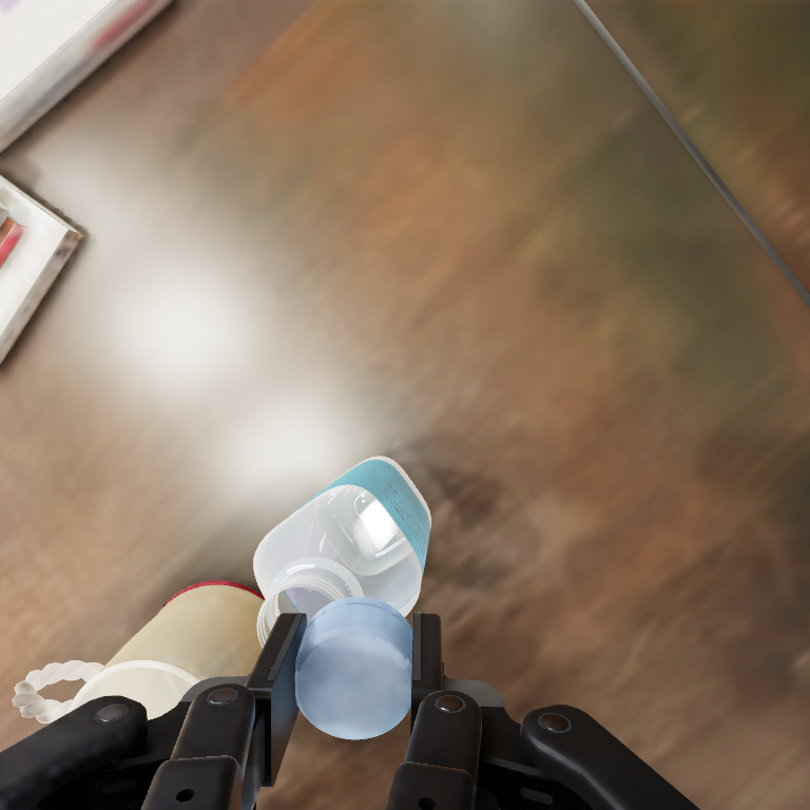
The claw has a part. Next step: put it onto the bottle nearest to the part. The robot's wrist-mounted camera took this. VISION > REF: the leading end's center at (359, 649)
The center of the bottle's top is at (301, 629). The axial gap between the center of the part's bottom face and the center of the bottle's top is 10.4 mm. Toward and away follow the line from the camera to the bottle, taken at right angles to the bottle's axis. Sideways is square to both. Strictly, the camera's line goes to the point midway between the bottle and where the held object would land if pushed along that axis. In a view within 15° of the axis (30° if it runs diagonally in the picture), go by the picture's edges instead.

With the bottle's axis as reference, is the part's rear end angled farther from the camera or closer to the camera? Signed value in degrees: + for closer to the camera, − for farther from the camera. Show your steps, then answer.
If it were straight, the part would be seen about 26° from end-on
It's seen about 32° from end-on
Its rear end leans 32 - 26 = 6° farther from the camera, so its leading end points closer to the camera
So: -6

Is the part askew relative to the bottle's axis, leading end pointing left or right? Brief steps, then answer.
Leading end at (359, 649)
10 mm back along its center line: (355, 672)
If it were straight, that would be at (352, 667)
The difference has a component of 4.9 px right
At about 4.02 px/mm, that's 4.9 / 4.02 = 1.2 mm
Its rear end leans asin(1.2 / 10) = 7° that way, so its leading end points left
So: left

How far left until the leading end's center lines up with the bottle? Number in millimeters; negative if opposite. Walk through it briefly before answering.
Leading end at (359, 649), bottle at (301, 629)
Gap along the axis ≈ 10.4 mm
Pushed straight on, it lands at (365, 632)
Its miss has a component of 58.7 px right
Scale that way ≈ 3.51 px/mm
Offset = 58.7 / 3.51 = 16.7 mm
So: +16.7
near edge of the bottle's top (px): (321, 588)
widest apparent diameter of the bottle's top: 94 px
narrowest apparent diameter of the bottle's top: 88 px
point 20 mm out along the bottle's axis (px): (280, 662)
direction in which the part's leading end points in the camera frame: [0.02, -0.17, 0.99]
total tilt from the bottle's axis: 8°
